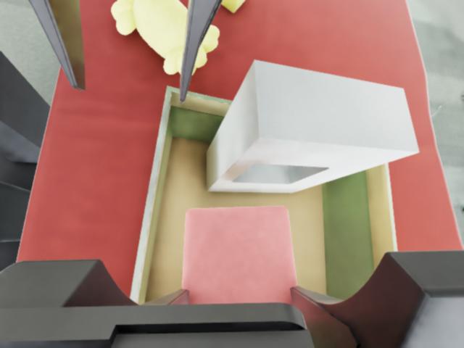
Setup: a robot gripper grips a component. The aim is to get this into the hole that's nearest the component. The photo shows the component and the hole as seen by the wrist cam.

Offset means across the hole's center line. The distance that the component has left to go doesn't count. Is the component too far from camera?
No

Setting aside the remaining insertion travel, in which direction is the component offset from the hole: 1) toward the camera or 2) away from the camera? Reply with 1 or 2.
1

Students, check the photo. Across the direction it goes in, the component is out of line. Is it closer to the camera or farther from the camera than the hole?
Closer

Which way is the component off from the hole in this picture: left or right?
left

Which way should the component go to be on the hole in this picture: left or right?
right

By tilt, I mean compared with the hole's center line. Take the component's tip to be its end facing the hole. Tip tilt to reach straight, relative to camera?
8° toward the camera.
